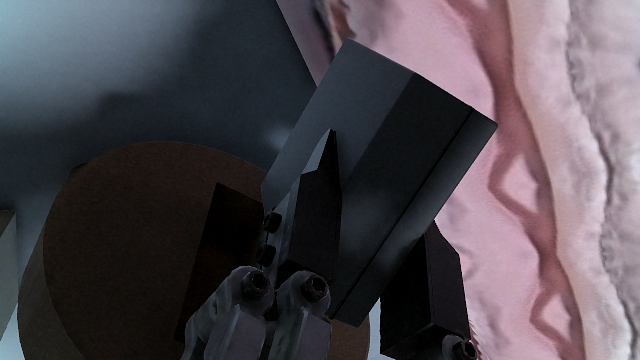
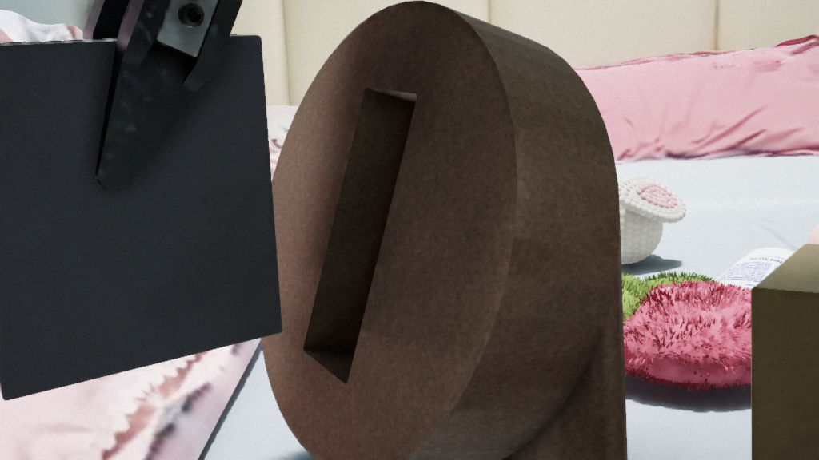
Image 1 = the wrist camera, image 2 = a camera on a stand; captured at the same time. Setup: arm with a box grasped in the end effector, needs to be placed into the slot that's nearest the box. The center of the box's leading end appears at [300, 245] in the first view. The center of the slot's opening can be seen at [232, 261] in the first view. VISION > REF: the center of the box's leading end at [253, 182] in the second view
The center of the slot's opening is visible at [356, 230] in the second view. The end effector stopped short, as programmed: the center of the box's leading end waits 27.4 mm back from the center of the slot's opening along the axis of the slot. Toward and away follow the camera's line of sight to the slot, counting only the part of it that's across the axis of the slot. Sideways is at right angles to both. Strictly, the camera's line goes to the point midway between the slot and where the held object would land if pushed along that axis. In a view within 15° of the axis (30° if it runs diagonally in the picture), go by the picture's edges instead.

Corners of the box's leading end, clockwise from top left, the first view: [259, 186], [316, 212], [358, 330], [274, 297]
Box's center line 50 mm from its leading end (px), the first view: [375, 125]
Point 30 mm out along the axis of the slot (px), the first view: [271, 212]
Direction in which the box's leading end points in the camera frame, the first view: [-0.51, 0.83, 0.24]
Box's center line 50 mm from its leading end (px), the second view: [61, 210]
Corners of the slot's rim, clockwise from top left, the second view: [365, 87], [417, 93], [346, 385], [302, 350]
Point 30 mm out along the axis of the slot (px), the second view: [258, 213]
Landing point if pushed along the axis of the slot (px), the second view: [339, 199]
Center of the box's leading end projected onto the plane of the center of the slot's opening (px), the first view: [262, 288]

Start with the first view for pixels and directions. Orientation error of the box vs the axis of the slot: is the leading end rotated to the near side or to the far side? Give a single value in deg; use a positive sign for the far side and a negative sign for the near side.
-16.5

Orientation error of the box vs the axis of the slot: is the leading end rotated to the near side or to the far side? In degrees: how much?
Near side, 16.5°

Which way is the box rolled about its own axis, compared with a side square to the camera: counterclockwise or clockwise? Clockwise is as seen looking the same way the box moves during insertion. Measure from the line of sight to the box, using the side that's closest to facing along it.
Counterclockwise

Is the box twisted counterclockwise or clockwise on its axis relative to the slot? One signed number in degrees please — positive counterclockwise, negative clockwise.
-0.2

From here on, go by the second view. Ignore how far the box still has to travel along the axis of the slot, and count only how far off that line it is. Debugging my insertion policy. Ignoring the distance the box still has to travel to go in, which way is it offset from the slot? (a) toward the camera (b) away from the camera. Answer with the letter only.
b
